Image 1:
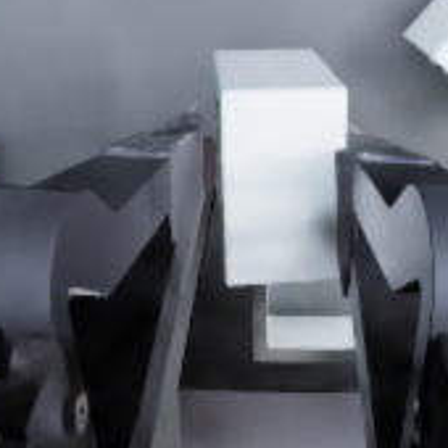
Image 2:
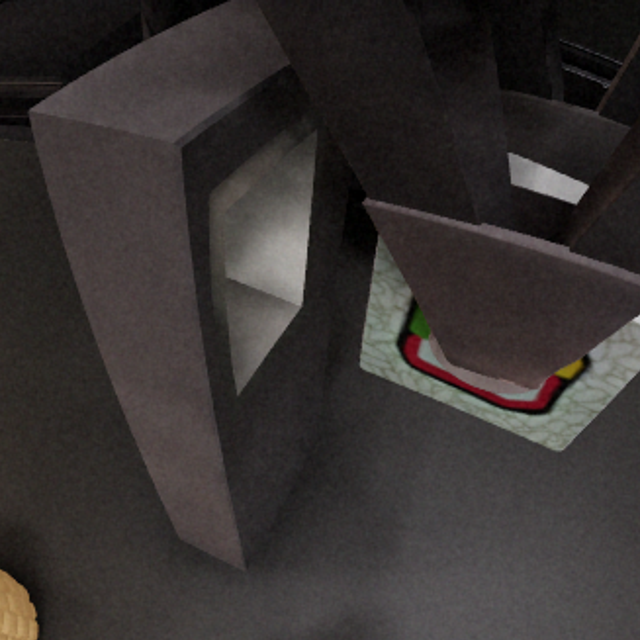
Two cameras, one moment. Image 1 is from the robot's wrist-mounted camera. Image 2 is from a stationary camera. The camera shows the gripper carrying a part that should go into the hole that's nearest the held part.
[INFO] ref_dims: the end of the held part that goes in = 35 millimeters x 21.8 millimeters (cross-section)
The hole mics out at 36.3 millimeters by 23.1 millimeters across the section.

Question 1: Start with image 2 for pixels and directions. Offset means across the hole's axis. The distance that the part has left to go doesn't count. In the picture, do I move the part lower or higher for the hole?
Move it lower in the picture.
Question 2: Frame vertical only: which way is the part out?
Toward the top
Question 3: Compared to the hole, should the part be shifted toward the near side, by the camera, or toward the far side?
Toward the near side, 6.2 mm.
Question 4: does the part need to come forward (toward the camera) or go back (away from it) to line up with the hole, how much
forward, 6.2 mm
